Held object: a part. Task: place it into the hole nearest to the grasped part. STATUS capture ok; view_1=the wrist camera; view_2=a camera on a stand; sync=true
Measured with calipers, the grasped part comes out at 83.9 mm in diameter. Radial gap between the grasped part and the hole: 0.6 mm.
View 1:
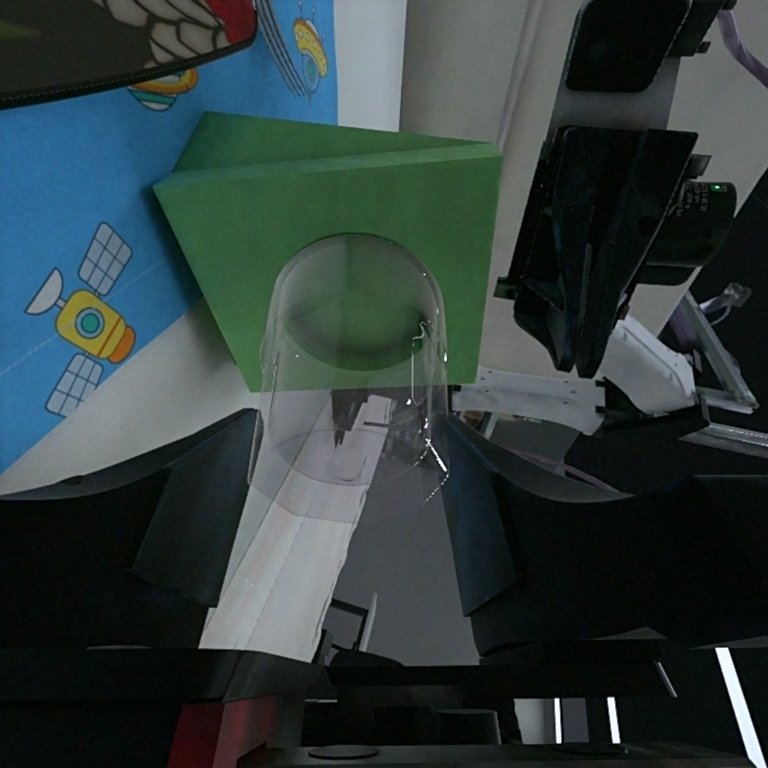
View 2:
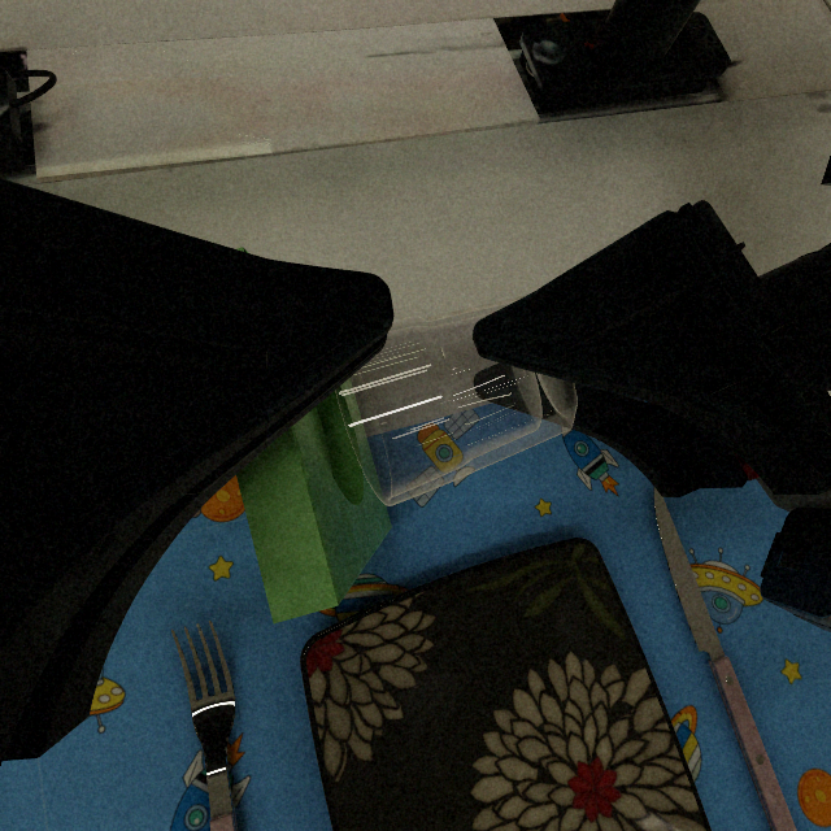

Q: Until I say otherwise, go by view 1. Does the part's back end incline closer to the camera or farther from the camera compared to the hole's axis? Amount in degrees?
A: Farther, 0.5°
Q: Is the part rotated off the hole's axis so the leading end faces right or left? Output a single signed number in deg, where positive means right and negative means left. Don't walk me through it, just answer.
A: -2.2
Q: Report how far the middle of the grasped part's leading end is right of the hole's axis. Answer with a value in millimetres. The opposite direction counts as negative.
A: 0.6
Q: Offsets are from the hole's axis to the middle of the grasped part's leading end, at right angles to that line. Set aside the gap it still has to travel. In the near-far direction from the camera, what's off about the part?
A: It's too near the camera.
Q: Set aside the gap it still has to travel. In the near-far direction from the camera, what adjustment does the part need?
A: Move it farther from the camera.
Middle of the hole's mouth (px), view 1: [358, 311]
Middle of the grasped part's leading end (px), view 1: [358, 317]
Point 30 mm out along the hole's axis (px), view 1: [353, 347]
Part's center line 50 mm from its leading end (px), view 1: [353, 389]
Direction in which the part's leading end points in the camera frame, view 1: [-0.01, -0.71, 0.71]
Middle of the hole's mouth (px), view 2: [335, 418]
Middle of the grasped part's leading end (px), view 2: [363, 420]
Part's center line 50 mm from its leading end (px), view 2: [464, 388]
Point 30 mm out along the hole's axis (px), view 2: [394, 400]
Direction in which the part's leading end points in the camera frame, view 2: [-0.95, 0.30, 0.07]
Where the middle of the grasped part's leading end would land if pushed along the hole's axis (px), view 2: [337, 428]
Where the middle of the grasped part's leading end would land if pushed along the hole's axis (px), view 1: [360, 303]
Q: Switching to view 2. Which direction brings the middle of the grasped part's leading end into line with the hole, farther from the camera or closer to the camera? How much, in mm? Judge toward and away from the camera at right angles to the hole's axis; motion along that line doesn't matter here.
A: Farther, 2.5 mm
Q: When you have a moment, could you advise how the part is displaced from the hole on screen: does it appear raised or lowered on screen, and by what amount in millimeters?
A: Lowered, 4.9 mm
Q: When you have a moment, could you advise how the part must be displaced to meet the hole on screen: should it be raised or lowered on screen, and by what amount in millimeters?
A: Raised, 4.9 mm
